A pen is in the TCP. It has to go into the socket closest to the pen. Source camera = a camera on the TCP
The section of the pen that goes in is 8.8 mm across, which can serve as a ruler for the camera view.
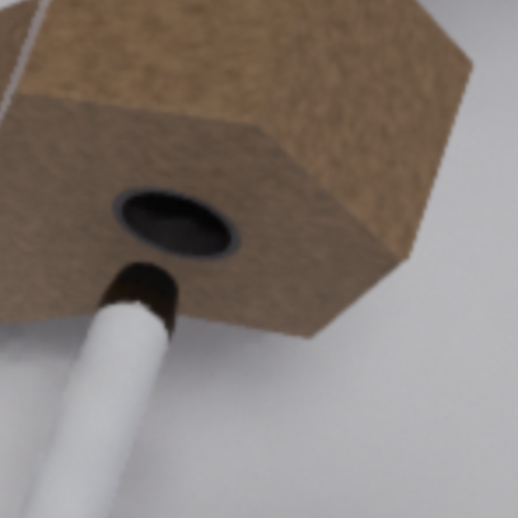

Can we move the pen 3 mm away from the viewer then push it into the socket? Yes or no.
No. That move goes the wrong way. Swing the pen's rear end 19° away from the viewer, pivoting on its leading end. Move the pen 3 mm toward the viewer. Then slide it straight in.
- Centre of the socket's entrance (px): [176, 225]
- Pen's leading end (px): [151, 274]
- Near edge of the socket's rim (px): [185, 199]
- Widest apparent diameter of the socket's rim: 115 px
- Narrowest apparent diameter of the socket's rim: 54 px
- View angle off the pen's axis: 46°
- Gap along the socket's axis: 5 mm
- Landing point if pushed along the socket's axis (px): [165, 235]
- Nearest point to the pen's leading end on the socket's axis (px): [161, 265]
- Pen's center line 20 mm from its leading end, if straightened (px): [93, 436]
